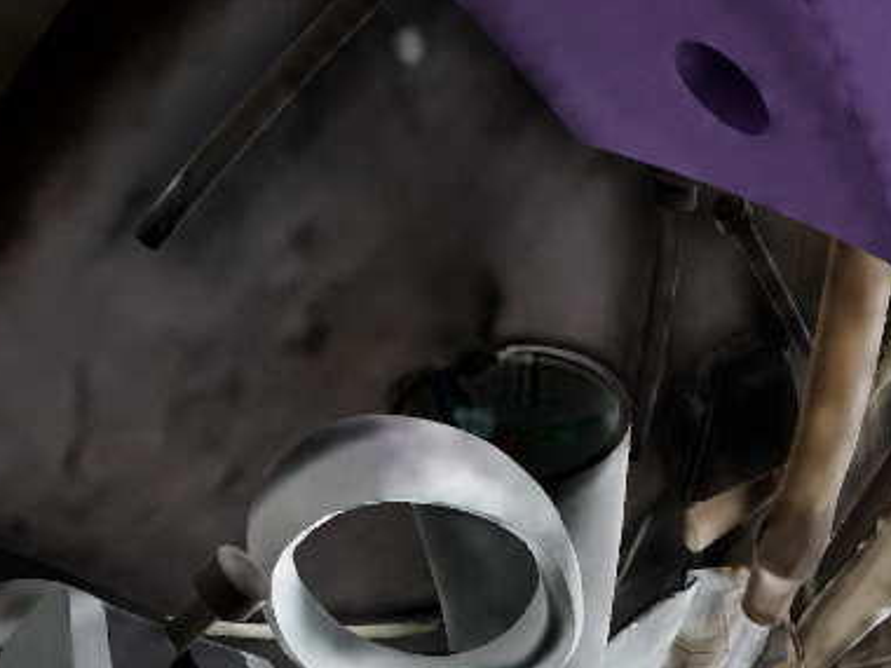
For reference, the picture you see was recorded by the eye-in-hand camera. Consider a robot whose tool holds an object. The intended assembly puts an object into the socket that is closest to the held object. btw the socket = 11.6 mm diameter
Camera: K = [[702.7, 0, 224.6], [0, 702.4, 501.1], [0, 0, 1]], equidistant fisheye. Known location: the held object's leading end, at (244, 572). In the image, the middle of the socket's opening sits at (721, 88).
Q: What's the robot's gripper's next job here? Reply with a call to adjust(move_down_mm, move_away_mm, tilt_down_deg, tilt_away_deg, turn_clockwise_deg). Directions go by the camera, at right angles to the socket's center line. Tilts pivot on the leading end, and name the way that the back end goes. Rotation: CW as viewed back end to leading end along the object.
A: adjust(0.2, -1.9, 0, -1, 0)
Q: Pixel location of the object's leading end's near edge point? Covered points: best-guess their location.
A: (232, 584)
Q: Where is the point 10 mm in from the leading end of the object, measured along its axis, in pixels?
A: (188, 625)
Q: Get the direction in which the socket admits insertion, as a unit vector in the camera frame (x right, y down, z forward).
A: [0.64, -0.66, -0.39]
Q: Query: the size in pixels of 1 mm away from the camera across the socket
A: 4.5
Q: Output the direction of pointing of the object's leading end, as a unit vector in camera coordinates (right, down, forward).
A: [0.63, -0.66, -0.41]
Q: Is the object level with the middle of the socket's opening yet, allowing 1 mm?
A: No
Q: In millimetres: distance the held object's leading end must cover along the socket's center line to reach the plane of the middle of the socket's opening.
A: 70.9 mm
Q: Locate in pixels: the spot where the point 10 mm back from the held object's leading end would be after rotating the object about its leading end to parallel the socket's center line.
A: (188, 625)
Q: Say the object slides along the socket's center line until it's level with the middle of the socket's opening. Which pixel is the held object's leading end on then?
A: (714, 93)
